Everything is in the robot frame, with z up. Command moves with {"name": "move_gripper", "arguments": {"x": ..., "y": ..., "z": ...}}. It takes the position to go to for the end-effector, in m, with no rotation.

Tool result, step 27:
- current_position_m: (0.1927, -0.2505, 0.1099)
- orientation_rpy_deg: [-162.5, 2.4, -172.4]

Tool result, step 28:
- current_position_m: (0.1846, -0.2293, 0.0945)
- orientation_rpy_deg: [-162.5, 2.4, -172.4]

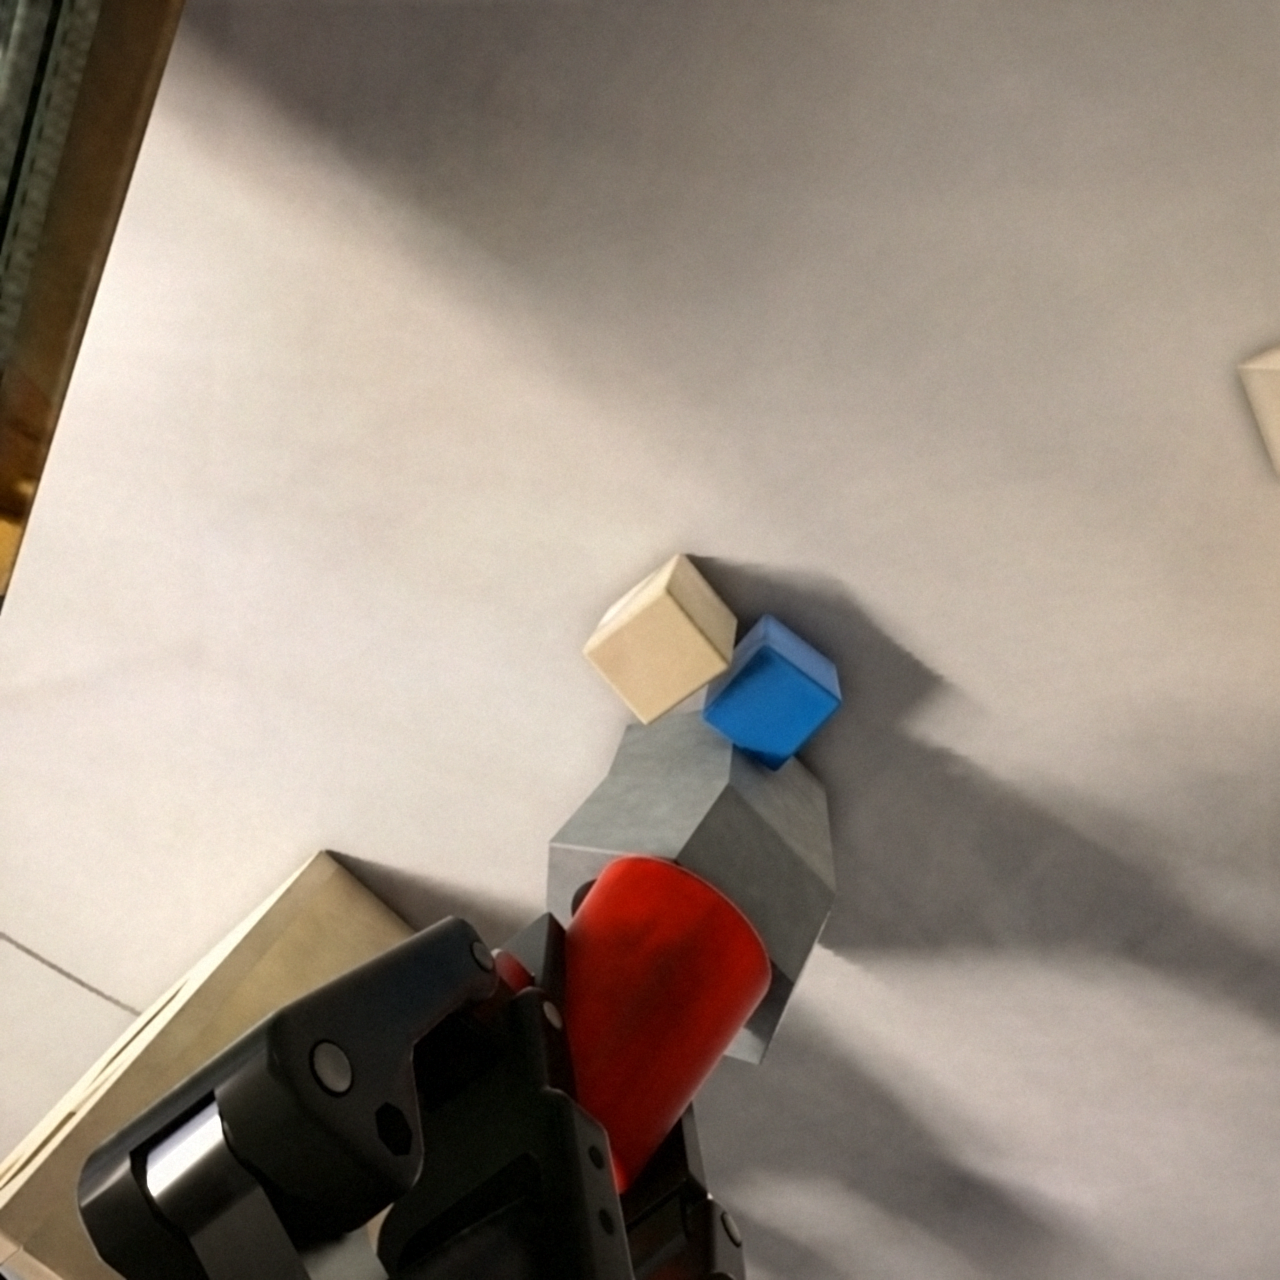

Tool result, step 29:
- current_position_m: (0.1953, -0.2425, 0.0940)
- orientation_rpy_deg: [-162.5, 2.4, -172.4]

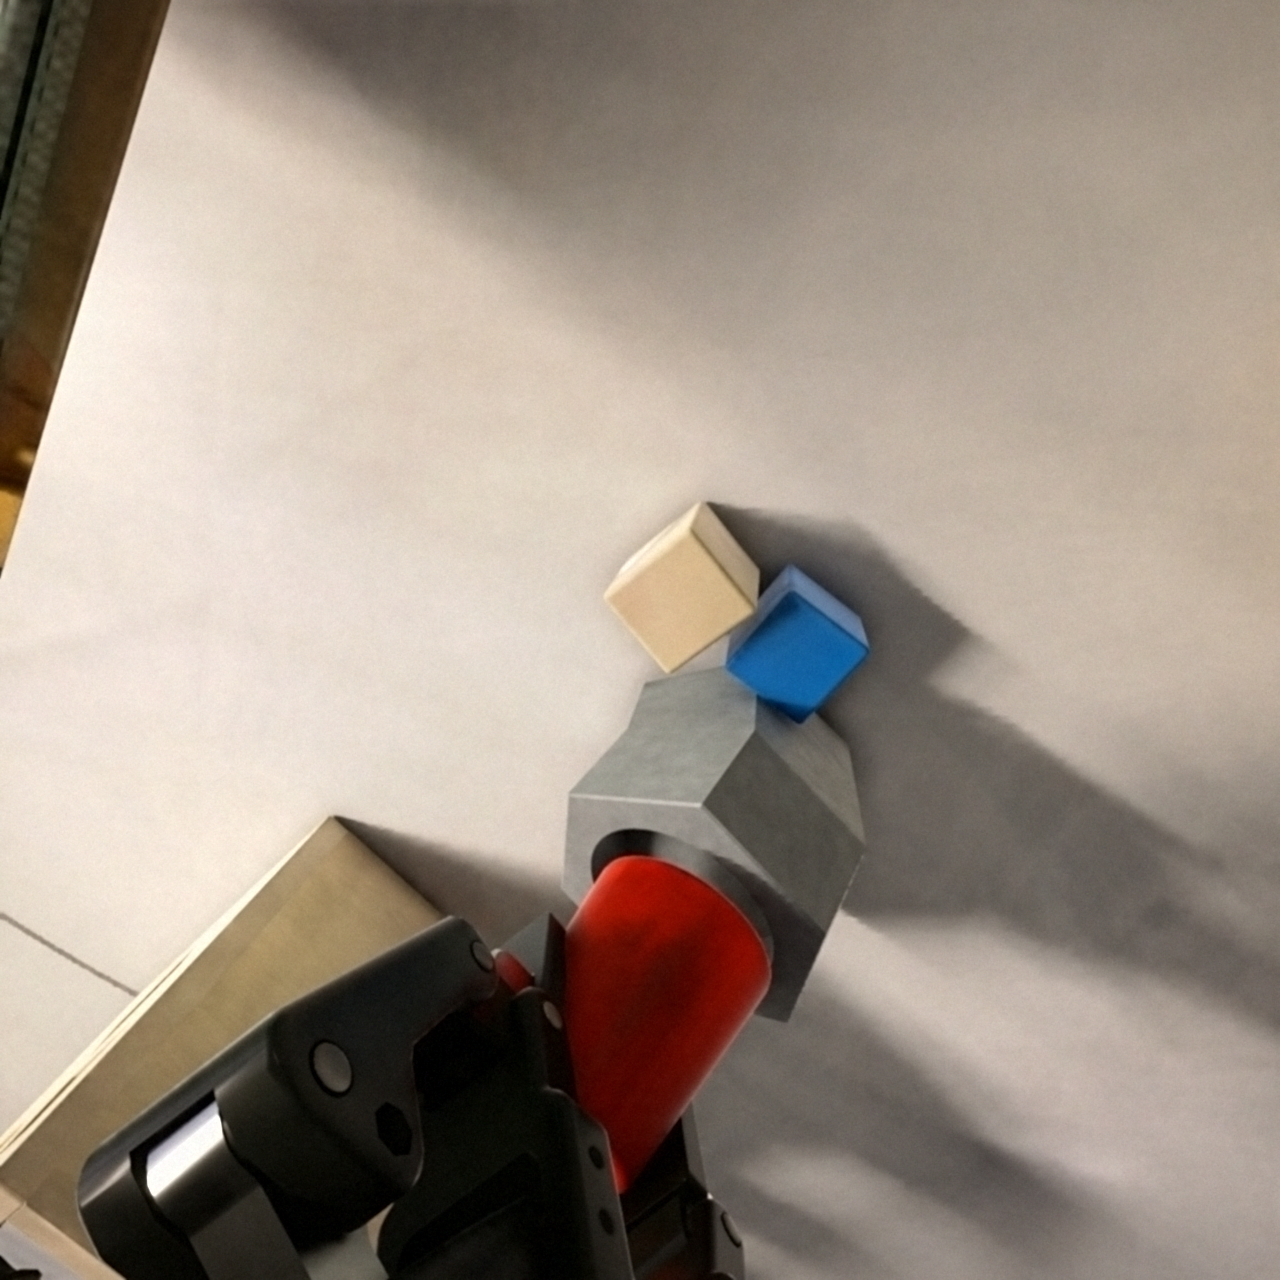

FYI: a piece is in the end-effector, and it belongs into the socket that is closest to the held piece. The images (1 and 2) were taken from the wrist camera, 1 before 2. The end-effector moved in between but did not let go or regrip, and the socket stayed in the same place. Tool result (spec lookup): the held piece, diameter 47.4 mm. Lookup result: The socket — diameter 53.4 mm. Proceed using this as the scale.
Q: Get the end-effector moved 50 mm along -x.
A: {"name": "move_gripper", "arguments": {"x": 0.1453, "y": -0.2425, "z": 0.0940}}

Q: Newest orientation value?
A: [-162.5, 2.4, -172.4]

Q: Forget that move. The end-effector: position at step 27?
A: (0.1927, -0.2505, 0.1099)

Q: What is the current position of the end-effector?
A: (0.1953, -0.2425, 0.0940)
